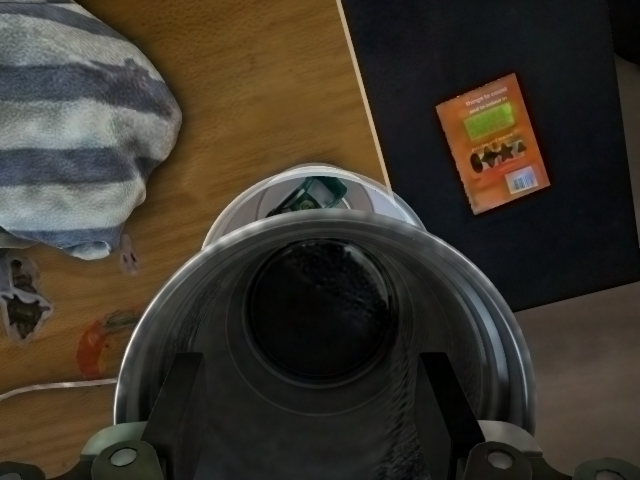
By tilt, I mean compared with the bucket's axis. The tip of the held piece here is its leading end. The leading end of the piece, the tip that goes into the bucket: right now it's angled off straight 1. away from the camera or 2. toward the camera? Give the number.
1

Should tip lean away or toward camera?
toward

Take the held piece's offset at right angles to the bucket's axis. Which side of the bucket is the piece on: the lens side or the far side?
the far side

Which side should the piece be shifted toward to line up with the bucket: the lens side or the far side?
the lens side

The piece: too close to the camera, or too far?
Too far
